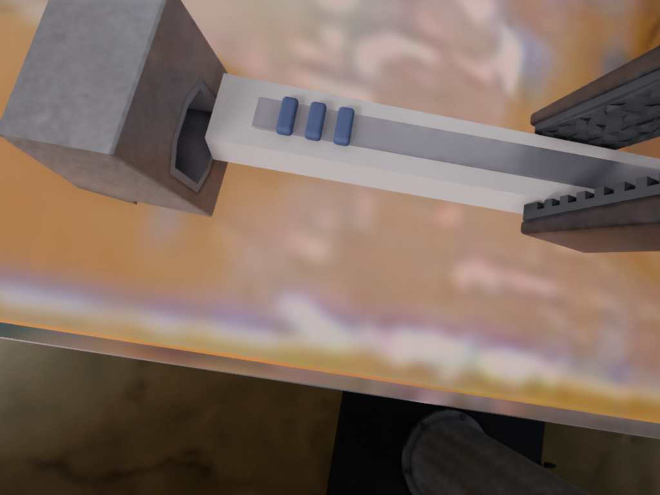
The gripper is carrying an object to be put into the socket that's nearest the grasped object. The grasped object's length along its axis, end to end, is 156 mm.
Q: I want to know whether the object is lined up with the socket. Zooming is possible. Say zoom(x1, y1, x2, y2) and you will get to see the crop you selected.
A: zoom(180, 0, 520, 340)
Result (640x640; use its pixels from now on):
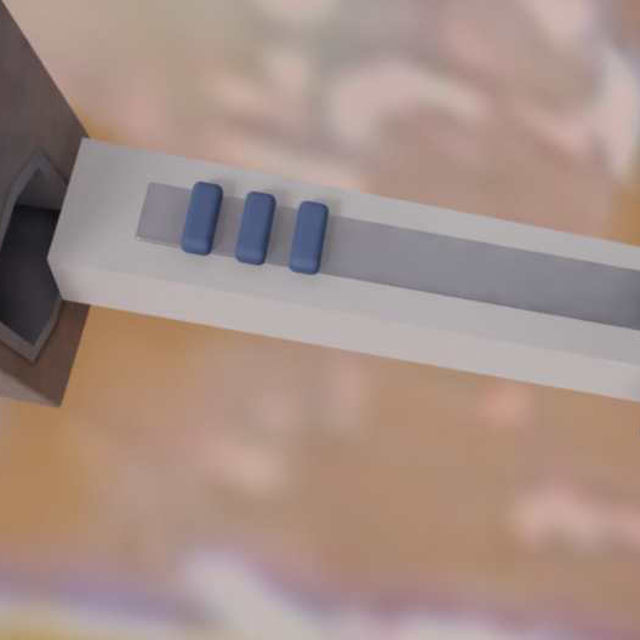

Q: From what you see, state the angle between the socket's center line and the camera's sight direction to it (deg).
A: 59°

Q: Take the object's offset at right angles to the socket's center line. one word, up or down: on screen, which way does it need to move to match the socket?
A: down

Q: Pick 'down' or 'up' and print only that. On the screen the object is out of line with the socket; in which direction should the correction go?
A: down

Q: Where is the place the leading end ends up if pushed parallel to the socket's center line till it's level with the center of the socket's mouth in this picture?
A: (46, 215)

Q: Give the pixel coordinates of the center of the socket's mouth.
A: (35, 260)

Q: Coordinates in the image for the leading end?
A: (72, 220)

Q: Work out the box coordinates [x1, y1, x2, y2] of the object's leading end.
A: [46, 137, 94, 299]

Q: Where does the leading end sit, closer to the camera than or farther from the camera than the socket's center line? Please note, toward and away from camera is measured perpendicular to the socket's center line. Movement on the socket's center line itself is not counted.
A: farther

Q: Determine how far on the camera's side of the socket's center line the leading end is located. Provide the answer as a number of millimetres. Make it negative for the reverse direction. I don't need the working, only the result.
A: -2

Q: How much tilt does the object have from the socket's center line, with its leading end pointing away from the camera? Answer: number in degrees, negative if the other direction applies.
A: -12

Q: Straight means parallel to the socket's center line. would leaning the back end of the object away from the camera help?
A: no

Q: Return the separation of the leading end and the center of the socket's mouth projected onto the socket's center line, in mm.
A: 4 mm

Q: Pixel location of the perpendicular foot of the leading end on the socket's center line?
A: (62, 264)

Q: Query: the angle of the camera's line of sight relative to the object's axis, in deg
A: 74°

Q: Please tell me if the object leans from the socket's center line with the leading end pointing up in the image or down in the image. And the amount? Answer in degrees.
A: up, 1°

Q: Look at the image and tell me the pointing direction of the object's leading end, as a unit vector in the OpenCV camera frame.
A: [-0.99, -0.17, -0.02]
